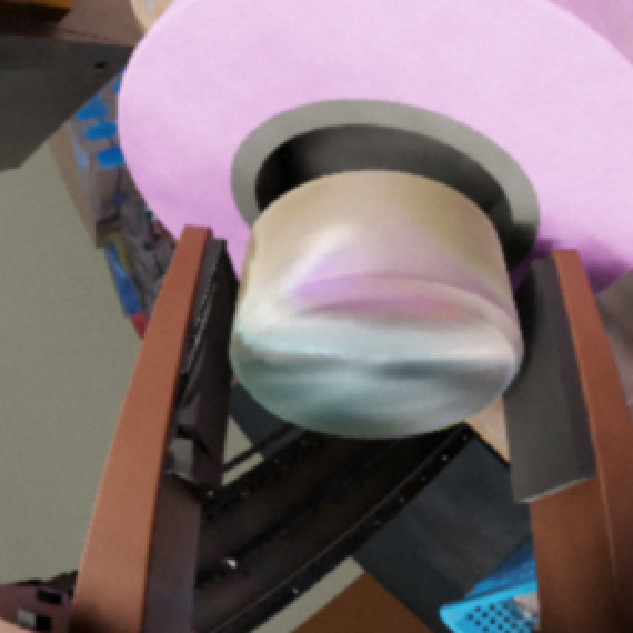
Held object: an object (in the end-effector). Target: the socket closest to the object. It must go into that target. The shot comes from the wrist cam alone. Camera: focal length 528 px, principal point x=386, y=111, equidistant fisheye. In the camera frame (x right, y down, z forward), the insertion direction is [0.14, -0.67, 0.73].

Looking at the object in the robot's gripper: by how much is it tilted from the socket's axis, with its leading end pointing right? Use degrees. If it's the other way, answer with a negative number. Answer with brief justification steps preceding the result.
Leading end at x=373, y=275
20 mm back along its center line: x=376, y=369
If it were straight, that would be at x=354, y=377
The difference has a component of 19.2 px right
At about 6.31 px/mm, that's 19.2 / 6.31 = 3.0 mm
Its back end leans asin(3.0 / 20) = 9° that way, so its leading end points left
Answer: -9
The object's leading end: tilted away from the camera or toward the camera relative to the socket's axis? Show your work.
If it were straight, the object would be seen about 61° from end-on
It's seen about 49° from end-on
Its back end leans 61 - 49 = 12° toward the camera, so its leading end points away from the camera
Answer: Away
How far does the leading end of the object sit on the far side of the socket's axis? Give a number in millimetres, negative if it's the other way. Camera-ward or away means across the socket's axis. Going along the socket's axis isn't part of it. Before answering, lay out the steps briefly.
Leading end at x=373, y=275, socket at x=381, y=222
Gap along the axis ≈ 9.5 mm
Pushed straight in, it lands at x=381, y=233
Its miss has a component of 10.2 px away from the camera
Scale that way ≈ 2.95 px/mm
Offset = 10.2 / 2.95 = 3.5 mm
Answer: 3.5
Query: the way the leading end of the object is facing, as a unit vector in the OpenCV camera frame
[-0.03, -0.52, 0.85]
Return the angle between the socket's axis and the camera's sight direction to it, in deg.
55 degrees
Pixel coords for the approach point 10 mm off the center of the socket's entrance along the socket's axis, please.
x=372, y=268
